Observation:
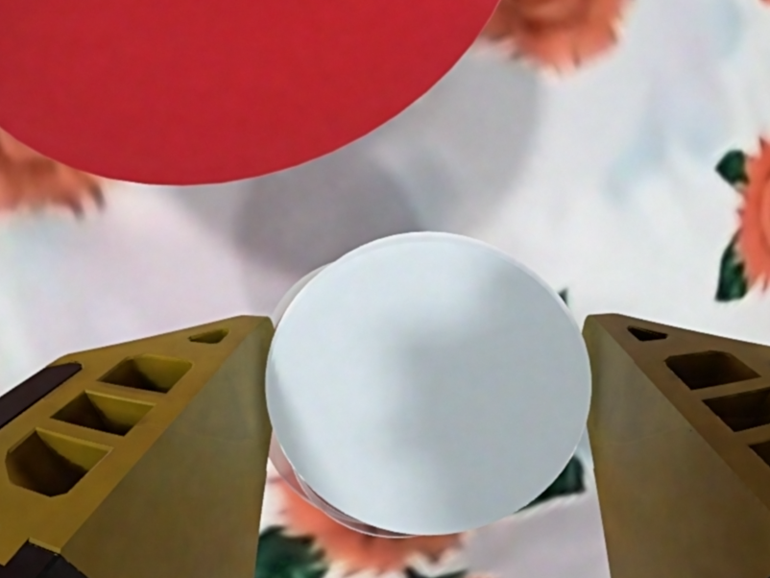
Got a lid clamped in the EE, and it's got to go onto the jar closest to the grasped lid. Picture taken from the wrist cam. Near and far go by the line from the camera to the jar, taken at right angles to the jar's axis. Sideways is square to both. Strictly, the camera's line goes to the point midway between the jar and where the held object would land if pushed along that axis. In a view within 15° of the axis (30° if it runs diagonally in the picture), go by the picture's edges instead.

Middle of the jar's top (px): (414, 441)
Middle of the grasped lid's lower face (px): (428, 381)
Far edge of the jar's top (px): (473, 518)
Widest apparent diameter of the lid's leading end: 298 px
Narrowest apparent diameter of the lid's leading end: 275 px
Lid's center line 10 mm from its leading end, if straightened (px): (443, 399)
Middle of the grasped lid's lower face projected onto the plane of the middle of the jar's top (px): (418, 369)
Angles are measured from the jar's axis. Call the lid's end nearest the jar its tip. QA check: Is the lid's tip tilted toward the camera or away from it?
The tip is tilted 9° away from the camera.
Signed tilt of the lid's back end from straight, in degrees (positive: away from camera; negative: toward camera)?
-9°
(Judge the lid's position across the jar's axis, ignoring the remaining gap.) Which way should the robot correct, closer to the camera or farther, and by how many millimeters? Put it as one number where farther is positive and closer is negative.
+13.4 mm
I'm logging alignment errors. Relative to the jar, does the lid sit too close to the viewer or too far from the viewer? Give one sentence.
It sits too close to the viewer.
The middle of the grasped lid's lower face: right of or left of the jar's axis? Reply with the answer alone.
Right
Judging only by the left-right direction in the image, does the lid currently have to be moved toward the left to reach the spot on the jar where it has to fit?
Yes
